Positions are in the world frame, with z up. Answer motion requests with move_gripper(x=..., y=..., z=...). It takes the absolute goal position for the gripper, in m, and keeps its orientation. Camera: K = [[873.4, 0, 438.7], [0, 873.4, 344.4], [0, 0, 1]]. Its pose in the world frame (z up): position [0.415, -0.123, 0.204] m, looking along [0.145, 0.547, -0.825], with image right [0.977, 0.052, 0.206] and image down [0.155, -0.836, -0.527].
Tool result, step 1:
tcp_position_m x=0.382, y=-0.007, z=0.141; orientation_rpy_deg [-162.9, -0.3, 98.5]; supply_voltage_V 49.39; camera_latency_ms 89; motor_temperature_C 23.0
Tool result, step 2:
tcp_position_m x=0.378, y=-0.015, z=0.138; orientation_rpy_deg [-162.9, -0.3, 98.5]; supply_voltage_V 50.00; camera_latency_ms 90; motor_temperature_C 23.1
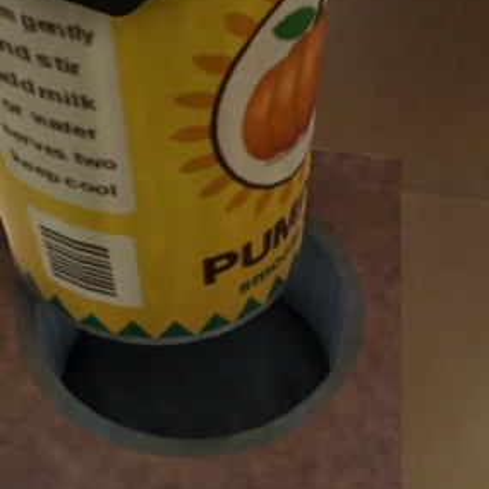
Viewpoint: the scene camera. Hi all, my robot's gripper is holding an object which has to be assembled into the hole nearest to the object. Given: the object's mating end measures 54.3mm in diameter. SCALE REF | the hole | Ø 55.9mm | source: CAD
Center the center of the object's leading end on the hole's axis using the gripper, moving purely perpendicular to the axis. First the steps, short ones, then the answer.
Now at x=0.378, y=-0.015, z=0.138
Move by x=0.010, y=-0.016, z=0.000
x: 0.378 + 0.010 = 0.388
y: -0.015 - 0.016 = -0.031
z: 0.138 + 0.000 = 0.138
=> move_gripper(x=0.388, y=-0.031, z=0.138)
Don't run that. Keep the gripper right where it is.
move_gripper(x=0.378, y=-0.015, z=0.138)
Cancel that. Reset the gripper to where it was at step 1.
move_gripper(x=0.382, y=-0.007, z=0.141)
